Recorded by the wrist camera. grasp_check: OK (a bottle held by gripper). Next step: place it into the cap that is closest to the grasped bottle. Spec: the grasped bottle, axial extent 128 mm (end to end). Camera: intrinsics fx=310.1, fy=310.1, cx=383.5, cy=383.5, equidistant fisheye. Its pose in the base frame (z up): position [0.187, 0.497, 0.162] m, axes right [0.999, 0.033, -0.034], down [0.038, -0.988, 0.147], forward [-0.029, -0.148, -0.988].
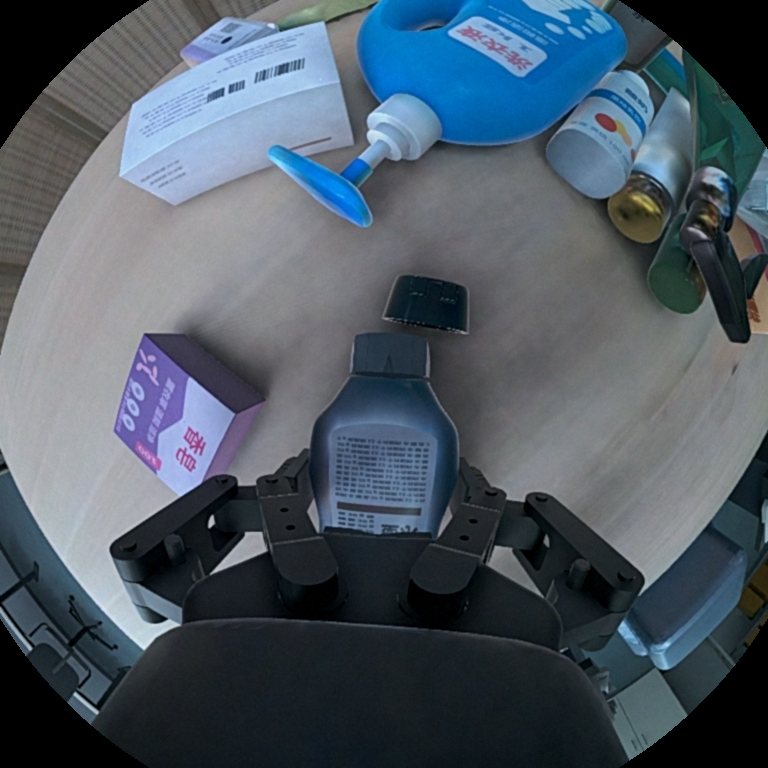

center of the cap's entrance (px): [424, 325]
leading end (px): [391, 340]
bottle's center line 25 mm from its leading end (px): [387, 395]
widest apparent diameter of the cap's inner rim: 75 px
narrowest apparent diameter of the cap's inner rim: 4 px
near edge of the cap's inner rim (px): [427, 324]
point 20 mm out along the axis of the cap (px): [417, 368]
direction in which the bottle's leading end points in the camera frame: [0.06, -1.00, 0.05]
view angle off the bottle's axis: 79°
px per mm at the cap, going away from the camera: 0.1
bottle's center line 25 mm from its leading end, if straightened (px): [382, 394]
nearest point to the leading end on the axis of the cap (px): [421, 345]
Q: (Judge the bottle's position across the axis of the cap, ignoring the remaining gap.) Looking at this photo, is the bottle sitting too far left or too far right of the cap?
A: It's sitting too far left.
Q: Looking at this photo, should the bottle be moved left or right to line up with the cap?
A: It should be moved right.
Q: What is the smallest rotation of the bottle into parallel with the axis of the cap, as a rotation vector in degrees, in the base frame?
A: [12, -2, -6]
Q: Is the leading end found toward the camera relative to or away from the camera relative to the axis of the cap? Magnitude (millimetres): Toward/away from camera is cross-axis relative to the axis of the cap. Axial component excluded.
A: Can't tell exactly from this view: probably between 18.0 mm toward and 11.0 mm away. A closer look or another angle would help.
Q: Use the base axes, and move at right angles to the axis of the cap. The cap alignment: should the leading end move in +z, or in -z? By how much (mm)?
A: Unclear from this view: probably between 13.0 mm -z and 7.0 mm +z. A closer look or another angle would help.
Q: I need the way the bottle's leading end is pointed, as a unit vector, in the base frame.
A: [0.02, 0.98, -0.20]
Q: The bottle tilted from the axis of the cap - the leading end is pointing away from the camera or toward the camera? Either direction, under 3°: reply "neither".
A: away
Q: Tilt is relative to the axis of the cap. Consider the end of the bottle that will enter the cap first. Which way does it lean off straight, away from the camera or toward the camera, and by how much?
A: Away from the camera, 12°
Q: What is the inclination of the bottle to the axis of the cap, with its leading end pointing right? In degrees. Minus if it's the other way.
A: -7
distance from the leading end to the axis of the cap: 14.1 mm
